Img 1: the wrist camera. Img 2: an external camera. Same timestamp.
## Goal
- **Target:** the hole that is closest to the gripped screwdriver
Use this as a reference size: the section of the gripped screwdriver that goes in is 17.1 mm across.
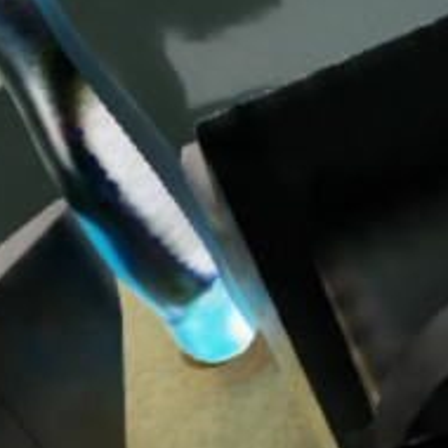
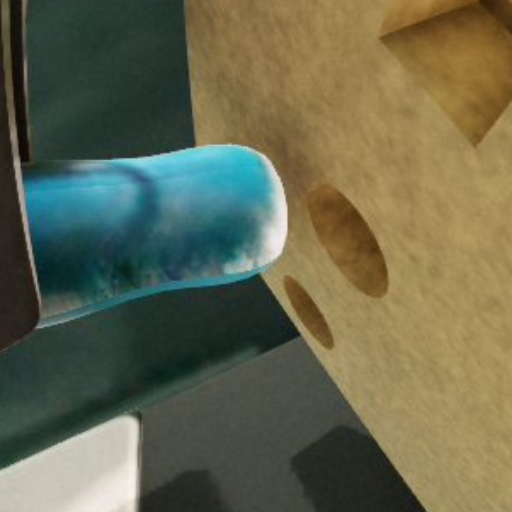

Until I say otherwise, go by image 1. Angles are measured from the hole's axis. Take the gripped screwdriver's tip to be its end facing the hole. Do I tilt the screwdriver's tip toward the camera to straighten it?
Yes.
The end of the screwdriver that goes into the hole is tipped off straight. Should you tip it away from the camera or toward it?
toward
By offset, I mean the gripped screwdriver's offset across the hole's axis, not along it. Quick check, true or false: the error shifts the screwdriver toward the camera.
True
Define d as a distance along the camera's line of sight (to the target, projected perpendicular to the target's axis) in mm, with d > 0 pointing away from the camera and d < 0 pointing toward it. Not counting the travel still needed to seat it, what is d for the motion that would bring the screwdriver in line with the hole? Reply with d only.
9
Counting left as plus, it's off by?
-2 mm
